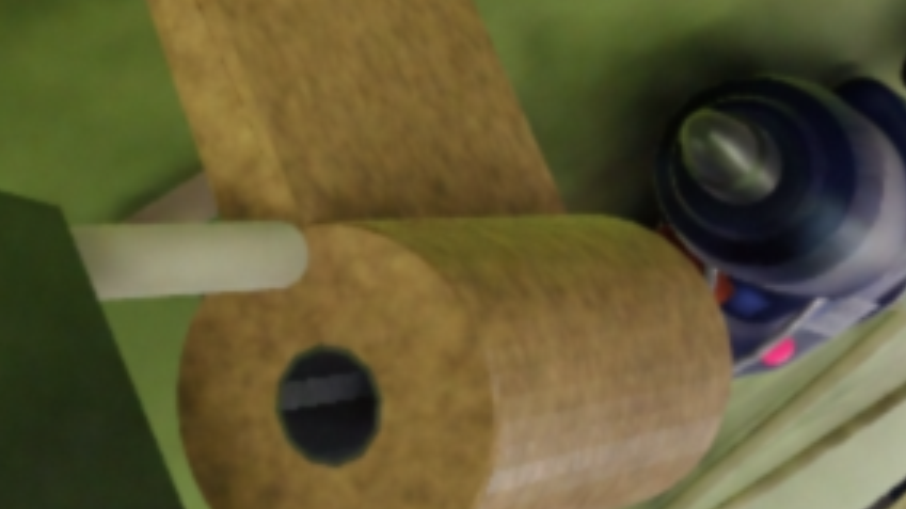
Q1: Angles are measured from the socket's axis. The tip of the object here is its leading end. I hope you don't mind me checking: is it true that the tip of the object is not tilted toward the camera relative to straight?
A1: No

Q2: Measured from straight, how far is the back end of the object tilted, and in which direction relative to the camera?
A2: 6°, away from the camera

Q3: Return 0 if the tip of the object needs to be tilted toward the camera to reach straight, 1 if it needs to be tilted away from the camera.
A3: 1

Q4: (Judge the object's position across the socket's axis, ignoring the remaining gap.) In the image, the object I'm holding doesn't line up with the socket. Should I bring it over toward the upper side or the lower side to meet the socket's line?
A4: lower

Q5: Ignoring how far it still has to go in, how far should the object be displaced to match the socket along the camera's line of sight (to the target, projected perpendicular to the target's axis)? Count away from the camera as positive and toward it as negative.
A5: -1 mm

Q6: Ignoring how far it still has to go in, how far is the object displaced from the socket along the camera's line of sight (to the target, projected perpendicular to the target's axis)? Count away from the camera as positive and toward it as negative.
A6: +1 mm

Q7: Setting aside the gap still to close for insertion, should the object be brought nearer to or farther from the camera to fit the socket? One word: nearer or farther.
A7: nearer
